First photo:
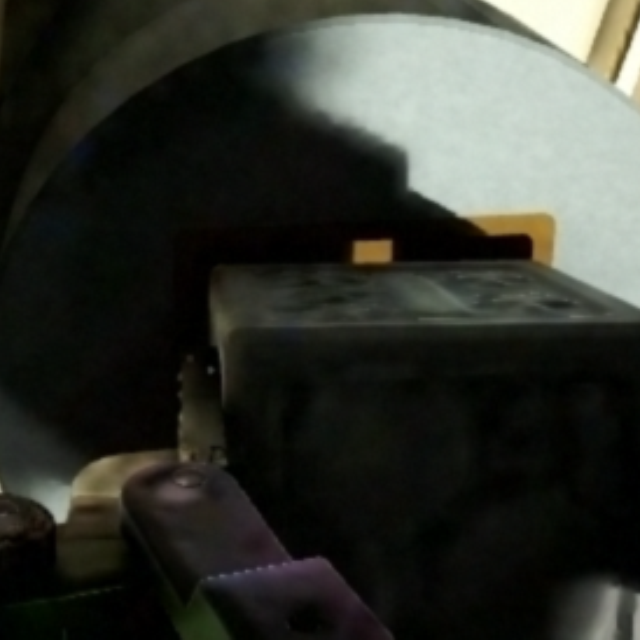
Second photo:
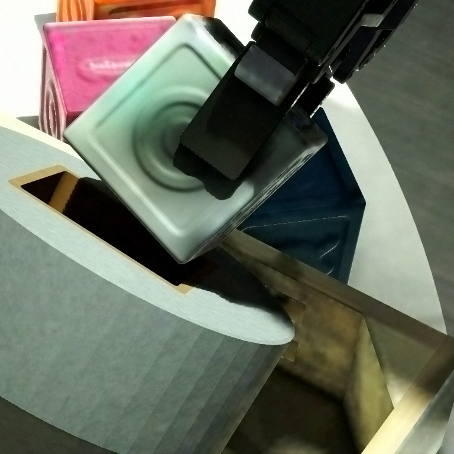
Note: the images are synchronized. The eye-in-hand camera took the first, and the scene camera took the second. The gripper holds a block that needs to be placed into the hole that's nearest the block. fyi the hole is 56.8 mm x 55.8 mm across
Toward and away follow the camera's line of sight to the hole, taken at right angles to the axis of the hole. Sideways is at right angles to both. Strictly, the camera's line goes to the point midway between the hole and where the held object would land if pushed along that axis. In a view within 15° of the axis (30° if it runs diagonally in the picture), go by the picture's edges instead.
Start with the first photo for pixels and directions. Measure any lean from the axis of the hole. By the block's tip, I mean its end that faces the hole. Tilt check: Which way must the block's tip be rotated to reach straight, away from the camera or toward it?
The tip must be rotated 15° toward the camera.
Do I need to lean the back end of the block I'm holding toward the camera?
No.
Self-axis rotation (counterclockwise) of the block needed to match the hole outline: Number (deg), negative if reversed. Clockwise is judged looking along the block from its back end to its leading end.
1
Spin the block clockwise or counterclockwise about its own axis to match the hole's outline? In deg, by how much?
1° counterclockwise
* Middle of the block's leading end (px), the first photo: (374, 426)
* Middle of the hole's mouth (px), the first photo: (360, 393)
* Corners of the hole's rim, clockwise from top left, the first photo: (192, 248), (534, 233), (511, 524), (202, 539)
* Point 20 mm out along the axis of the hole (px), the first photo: (383, 457)
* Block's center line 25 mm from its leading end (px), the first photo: (405, 476)
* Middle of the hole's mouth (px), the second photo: (118, 225)
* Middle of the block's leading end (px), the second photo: (138, 195)
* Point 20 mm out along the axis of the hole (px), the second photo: (150, 172)
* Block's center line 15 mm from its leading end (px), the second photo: (172, 162)
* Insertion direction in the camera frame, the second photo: [-0.51, 0.84, 0.19]
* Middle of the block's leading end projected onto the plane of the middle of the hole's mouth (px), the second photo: (119, 226)
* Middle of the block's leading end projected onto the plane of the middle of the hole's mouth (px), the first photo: (361, 390)
